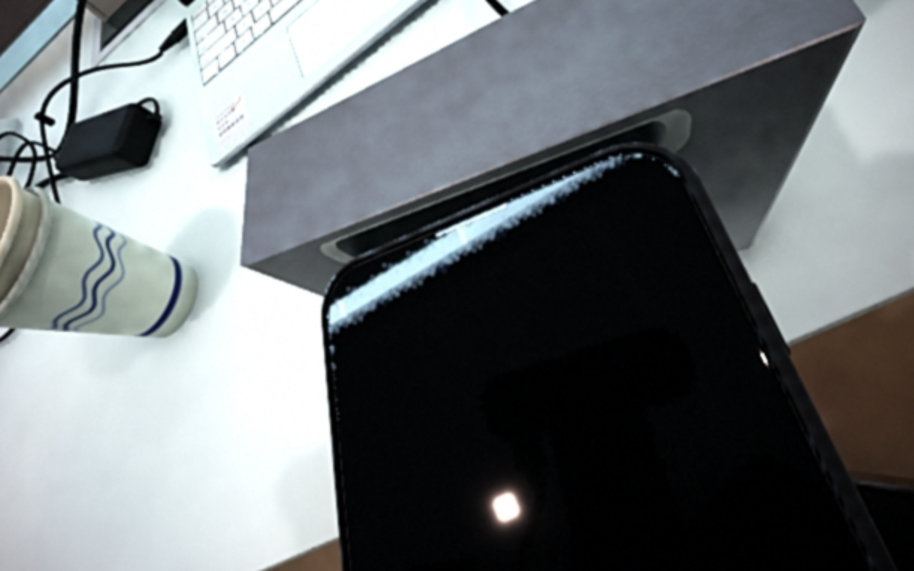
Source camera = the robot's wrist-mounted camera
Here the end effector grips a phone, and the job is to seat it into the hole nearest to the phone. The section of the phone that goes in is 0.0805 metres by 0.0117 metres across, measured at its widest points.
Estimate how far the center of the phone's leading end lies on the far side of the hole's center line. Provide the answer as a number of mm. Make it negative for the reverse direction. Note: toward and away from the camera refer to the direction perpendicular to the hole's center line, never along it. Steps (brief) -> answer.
Leading end at (474, 213), hole at (483, 202)
Gap along the axis ≈ 7.8 mm
Pushed straight in, it lands at (469, 183)
Its miss has a component of 21.5 px towards the camera
Scale that way ≈ 2.49 px/mm
Offset = 21.5 / 2.49 = 8.6 mm
Answer: -8.6
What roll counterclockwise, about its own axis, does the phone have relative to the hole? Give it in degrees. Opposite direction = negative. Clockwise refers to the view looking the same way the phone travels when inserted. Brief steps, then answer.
Across its leading end, its midline runs from (349, 267) to (632, 146)
Matched to the hole, that would run from (349, 267) to (632, 146)
So it's rolled about 0°
Answer: 0
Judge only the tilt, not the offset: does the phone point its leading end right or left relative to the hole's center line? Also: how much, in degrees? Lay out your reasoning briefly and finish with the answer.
Leading end at (474, 213)
50 mm back along its center line: (536, 462)
If it were straight, that would be at (516, 465)
The difference has a component of 21.3 px right
At about 5.91 px/mm, that's 21.3 / 5.91 = 3.6 mm
Its tail end leans asin(3.6 / 50) = 4° that way, so its leading end points left
Answer: 4 deg left
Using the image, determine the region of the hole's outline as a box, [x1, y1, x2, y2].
[340, 121, 666, 258]
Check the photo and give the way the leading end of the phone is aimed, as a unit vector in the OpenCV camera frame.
[-0.21, -0.91, 0.37]
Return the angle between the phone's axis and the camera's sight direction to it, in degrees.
59
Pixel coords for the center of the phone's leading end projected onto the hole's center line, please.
(488, 231)
